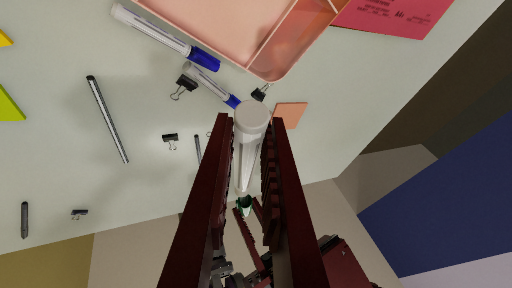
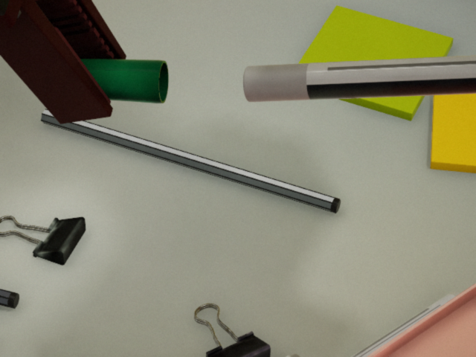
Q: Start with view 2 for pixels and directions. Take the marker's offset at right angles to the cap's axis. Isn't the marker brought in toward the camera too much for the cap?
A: No
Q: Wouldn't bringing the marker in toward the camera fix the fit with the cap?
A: Yes
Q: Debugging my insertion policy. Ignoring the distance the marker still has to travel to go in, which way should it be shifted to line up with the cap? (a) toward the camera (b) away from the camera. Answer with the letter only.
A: a
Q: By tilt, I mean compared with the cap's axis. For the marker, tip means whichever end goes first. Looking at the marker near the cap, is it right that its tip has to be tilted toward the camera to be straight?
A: Yes
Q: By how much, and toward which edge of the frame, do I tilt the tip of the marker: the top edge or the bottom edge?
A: 5° toward the top edge
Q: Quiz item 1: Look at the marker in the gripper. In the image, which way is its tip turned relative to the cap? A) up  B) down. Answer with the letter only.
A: B
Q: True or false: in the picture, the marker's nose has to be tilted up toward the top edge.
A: True
